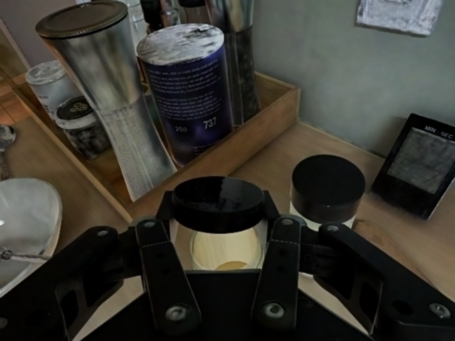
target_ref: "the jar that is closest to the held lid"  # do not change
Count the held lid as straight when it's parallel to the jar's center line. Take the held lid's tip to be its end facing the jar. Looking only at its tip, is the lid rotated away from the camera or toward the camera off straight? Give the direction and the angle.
Toward the camera, 26°
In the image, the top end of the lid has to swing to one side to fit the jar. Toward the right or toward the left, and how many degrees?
Toward the left, 13°
